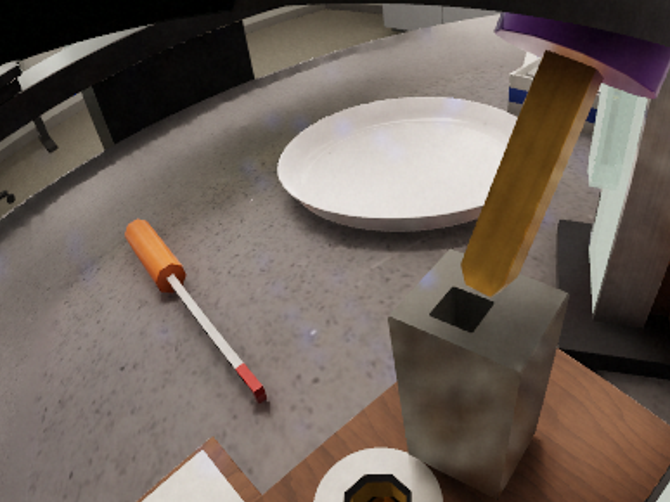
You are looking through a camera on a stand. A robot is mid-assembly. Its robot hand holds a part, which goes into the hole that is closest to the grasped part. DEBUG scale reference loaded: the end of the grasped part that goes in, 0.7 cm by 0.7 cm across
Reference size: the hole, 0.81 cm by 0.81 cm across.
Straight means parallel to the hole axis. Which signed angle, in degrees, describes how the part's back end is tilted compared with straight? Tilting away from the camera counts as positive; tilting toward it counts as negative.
+21°
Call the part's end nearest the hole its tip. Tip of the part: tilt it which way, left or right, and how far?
18° to the right
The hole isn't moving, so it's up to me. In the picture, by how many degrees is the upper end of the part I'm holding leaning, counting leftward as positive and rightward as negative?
-18°
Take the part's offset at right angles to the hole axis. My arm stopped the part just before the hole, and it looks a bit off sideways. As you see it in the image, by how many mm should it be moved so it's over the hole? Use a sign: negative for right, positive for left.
+3 mm
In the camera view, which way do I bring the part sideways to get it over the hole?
To the left
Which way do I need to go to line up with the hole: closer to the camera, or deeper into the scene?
Deeper into the scene.
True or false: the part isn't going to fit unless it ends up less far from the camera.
False
